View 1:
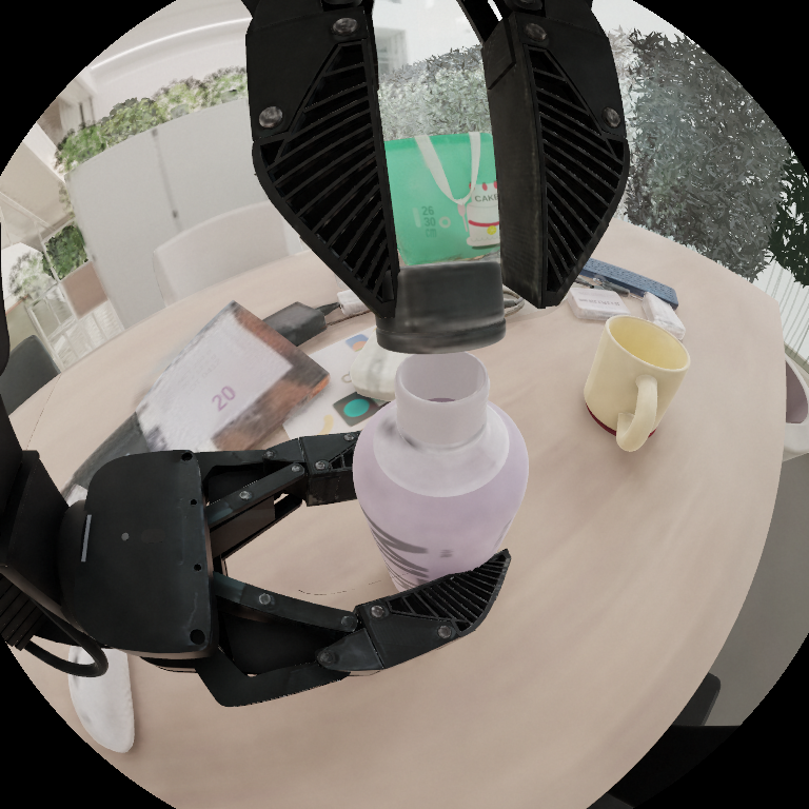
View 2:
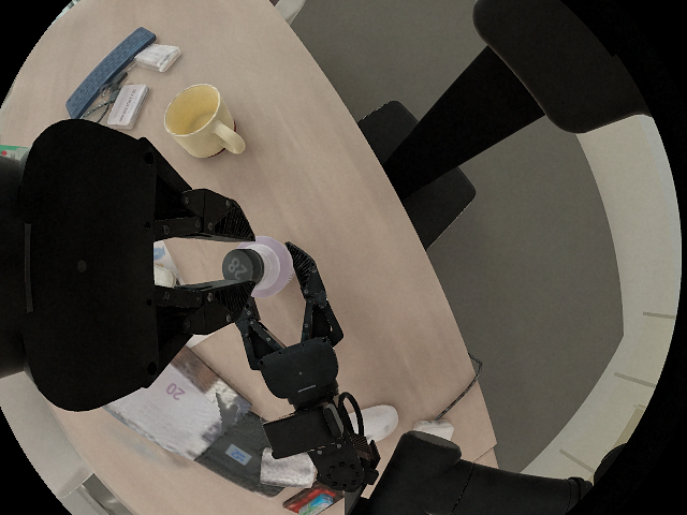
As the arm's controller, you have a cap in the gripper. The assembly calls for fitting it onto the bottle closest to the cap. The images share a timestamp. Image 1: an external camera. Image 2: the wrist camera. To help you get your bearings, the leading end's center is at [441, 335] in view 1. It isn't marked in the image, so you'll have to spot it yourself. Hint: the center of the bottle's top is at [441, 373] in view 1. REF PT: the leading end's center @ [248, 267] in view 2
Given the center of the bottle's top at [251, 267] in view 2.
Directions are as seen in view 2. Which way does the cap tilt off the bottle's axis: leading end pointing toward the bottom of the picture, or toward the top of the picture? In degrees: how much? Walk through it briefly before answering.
Leading end at [248, 267]
10 mm back along its center line: [241, 268]
If it were straight, that would be at [245, 268]
The difference has a component of 0.3 px toward the bottom of the picture
At about 1.31 px/mm, that's 0.3 / 1.31 = 0.2 mm
Its rear end leans asin(0.2 / 10) = 1° that way, so its leading end points toward the top of the picture
Answer: 1° up

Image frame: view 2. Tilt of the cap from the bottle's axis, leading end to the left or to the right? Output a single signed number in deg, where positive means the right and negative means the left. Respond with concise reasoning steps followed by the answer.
Leading end at [248, 267]
10 mm back along its center line: [241, 268]
If it were straight, that would be at [245, 268]
The difference has a component of 4.1 px to the left
At about 1.25 px/mm, that's 4.1 / 1.25 = 3.3 mm
Its rear end leans asin(3.3 / 10) = 19° that way, so its leading end points to the right
Answer: 19

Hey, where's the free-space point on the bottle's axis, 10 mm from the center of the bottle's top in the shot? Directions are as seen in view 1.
[441, 340]

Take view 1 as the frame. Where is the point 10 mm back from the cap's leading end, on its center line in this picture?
[438, 294]

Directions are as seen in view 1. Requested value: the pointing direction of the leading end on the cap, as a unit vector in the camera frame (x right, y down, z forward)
[0.11, 0.89, 0.43]

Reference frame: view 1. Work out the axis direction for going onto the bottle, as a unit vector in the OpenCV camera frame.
[0.07, 0.71, 0.70]

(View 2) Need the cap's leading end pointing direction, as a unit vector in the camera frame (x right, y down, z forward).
[0.18, 0.00, 0.98]

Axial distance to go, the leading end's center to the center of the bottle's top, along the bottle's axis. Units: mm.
11.0 mm

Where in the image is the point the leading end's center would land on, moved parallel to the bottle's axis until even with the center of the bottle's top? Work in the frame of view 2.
[251, 267]

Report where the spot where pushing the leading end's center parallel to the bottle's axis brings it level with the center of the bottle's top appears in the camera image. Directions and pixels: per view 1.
[441, 371]
